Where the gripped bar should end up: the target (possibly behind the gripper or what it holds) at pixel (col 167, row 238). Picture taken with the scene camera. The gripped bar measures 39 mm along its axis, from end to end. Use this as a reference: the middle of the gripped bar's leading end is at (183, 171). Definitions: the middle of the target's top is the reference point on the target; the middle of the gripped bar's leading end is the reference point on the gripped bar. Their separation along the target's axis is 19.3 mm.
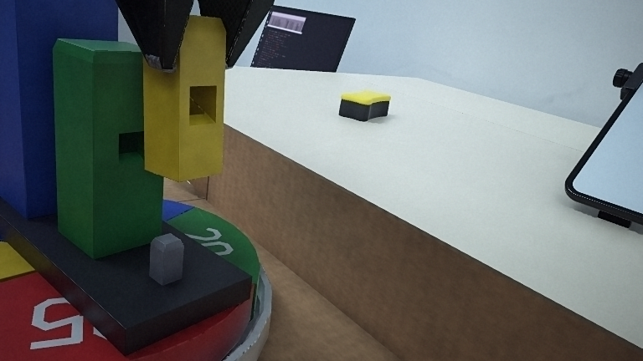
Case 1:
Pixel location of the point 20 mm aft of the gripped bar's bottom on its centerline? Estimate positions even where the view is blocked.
(184, 94)

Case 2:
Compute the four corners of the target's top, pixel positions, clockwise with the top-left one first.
(151, 236), (170, 231), (183, 239), (164, 245)

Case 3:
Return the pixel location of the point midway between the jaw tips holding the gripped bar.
(193, 69)

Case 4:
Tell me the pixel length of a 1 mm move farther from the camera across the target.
1.7

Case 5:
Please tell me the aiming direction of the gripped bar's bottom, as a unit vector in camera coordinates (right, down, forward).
[-0.08, 0.96, 0.28]

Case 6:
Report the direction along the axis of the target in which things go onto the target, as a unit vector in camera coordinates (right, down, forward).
[-0.14, 0.94, 0.32]

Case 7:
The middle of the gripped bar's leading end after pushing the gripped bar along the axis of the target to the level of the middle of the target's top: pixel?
(180, 238)

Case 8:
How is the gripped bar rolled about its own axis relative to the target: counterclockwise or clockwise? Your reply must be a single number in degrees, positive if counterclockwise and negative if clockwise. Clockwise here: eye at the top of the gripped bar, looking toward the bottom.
2.9

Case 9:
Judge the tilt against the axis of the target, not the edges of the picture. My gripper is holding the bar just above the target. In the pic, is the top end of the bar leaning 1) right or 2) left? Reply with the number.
2

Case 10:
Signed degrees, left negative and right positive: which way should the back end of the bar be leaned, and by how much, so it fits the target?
+2.6°

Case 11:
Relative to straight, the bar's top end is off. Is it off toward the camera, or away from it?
away

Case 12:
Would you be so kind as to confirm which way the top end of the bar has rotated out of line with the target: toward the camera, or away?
Away
